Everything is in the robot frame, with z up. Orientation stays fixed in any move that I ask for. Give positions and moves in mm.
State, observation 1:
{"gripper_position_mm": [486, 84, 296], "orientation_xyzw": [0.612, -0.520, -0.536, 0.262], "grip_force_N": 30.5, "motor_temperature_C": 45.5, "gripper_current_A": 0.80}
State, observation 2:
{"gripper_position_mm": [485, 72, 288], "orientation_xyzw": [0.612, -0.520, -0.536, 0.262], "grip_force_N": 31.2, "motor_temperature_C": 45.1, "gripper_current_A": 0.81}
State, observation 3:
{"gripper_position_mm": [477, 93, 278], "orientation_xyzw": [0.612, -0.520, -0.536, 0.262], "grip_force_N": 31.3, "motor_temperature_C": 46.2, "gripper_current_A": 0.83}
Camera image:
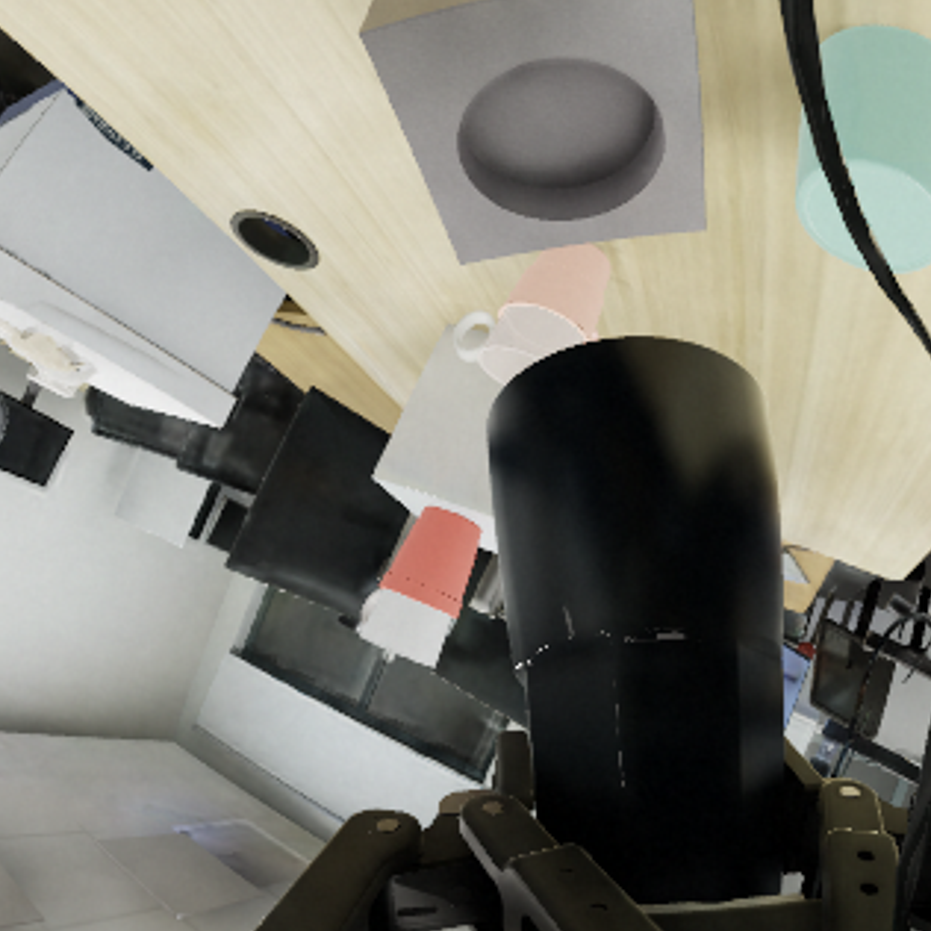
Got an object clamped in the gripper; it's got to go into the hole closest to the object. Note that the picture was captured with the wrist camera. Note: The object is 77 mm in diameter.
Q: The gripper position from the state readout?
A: [477, 93, 278]

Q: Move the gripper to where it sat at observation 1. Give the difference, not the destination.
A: [9, -9, 18]
